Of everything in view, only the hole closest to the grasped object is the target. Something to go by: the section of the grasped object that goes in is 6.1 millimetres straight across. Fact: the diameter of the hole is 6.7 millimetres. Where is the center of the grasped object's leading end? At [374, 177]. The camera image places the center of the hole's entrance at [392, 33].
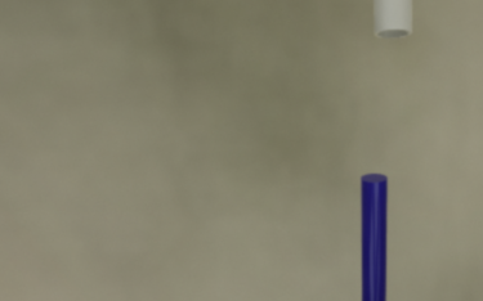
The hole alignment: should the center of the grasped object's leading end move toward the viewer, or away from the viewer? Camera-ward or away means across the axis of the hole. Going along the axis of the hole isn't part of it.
away

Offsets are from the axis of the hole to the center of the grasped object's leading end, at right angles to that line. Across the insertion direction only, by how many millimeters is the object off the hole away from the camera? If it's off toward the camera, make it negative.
-5.4 mm

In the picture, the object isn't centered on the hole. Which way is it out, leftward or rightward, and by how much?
Leftward, 4.3 mm

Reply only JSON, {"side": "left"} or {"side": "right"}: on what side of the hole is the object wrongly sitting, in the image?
{"side": "left"}

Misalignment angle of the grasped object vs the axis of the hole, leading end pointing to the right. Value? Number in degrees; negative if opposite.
1

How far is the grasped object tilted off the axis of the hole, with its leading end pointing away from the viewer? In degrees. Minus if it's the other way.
-11

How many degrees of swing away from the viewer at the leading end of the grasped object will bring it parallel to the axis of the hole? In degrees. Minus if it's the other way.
11

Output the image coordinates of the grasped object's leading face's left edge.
[360, 177]

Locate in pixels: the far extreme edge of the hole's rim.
[392, 37]

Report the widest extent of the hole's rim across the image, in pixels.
31 px

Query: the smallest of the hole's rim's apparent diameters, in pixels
7 px

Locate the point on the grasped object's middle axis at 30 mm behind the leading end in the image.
[374, 287]

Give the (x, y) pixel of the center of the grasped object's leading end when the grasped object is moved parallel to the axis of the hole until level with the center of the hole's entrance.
[372, 28]
